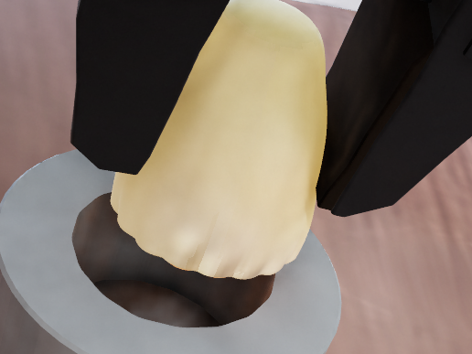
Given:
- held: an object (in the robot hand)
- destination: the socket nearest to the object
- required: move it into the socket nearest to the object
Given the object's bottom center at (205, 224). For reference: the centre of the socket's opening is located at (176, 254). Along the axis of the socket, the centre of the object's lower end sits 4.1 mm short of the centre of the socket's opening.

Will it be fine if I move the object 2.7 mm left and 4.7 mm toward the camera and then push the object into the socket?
Not yet. Tilt the object's rear end 6° toward the camera, pivoting on its bottom. Then make that move, and guide it straight in.
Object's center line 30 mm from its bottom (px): (263, 55)
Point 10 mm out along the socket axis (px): (193, 207)
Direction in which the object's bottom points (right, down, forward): [-0.32, 0.73, 0.60]
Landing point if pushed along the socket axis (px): (198, 242)
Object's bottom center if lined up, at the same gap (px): (183, 235)
